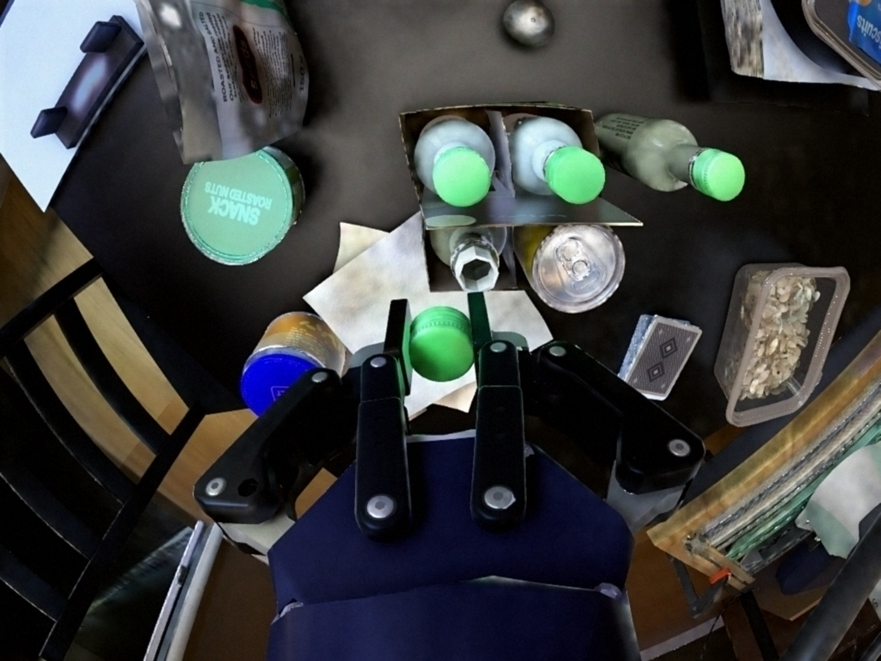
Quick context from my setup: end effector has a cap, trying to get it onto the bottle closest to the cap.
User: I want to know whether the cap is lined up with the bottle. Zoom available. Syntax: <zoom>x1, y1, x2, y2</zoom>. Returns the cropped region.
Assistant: <zoom>320, 220, 500, 400</zoom>
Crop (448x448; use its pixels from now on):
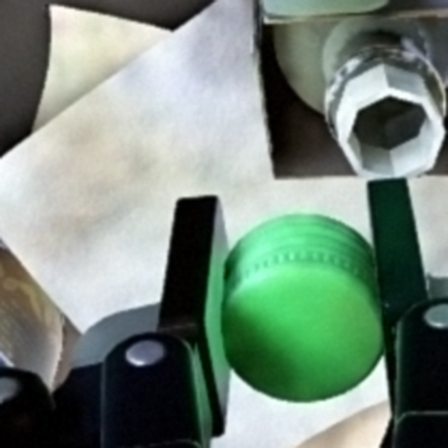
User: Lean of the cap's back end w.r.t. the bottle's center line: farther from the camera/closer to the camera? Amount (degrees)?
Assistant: 0 degrees
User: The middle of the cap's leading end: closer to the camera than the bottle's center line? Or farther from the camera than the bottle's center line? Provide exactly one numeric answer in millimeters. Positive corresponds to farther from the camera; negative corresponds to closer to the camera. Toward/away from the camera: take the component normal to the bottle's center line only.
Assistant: 4
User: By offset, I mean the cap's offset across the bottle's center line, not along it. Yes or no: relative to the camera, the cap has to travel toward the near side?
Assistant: Yes
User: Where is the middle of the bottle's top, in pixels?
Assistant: [392, 136]
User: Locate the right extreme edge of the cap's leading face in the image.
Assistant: [381, 271]
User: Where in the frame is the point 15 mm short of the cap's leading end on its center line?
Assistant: [303, 331]
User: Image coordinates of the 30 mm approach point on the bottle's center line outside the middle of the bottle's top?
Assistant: [407, 203]
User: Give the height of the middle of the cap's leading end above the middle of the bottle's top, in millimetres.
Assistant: 45 mm
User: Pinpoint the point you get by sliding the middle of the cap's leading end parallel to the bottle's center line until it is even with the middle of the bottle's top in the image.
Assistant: [299, 165]
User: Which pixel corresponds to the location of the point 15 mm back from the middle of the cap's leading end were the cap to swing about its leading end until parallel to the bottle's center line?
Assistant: [303, 330]
